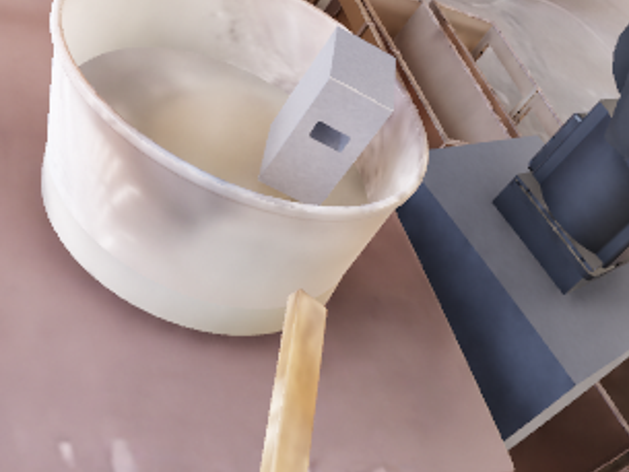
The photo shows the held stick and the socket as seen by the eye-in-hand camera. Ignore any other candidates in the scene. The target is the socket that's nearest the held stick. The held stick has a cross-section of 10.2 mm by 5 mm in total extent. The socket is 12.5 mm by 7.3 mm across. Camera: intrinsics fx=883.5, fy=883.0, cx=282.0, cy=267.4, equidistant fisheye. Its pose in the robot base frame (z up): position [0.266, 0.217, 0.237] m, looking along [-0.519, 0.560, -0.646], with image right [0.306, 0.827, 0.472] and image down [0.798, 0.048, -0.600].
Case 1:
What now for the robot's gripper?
Turn the held stick 14.2° counterclockwise, as seen from its back end. Then slide it straight in.
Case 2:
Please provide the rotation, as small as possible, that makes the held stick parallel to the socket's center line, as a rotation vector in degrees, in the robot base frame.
[0, 1, 0]
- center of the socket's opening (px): x=329, y=136
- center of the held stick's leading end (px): x=307, y=301
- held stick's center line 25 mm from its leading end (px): x=297, y=374
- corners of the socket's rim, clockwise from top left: x=318, y=120, x=352, y=137, x=340, y=153, x=307, y=135
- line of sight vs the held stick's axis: 44.8°
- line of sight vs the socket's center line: 34.9°
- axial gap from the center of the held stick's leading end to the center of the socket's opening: 74.9 mm
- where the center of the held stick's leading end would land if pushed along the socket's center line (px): x=330, y=136
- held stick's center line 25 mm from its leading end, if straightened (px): x=297, y=375
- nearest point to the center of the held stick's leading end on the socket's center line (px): x=306, y=301
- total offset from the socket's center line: 0.4 mm
